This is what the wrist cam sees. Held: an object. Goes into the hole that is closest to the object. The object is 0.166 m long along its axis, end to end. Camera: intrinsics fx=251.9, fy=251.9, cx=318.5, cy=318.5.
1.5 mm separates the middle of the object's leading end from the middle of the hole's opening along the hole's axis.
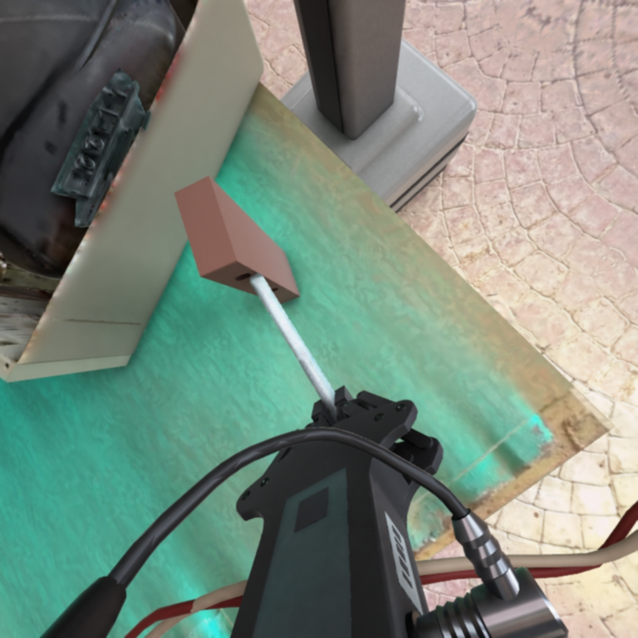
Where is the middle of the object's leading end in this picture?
(255, 276)
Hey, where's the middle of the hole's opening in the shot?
(242, 277)
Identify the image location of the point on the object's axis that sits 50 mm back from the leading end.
(291, 336)
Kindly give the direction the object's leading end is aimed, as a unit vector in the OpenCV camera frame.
[-0.53, -0.84, 0.10]
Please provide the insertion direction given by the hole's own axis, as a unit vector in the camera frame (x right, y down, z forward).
[-0.33, -0.94, 0.10]
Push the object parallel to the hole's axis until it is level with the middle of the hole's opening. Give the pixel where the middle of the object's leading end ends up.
(254, 274)
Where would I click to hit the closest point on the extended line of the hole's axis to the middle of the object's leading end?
(243, 279)
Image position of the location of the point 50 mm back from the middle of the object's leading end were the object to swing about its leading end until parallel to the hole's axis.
(277, 343)
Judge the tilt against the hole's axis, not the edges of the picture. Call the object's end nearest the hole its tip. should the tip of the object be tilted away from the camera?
no
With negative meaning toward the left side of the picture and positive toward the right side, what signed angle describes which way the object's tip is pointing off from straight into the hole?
-12°
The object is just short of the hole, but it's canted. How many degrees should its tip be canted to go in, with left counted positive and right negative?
-12°
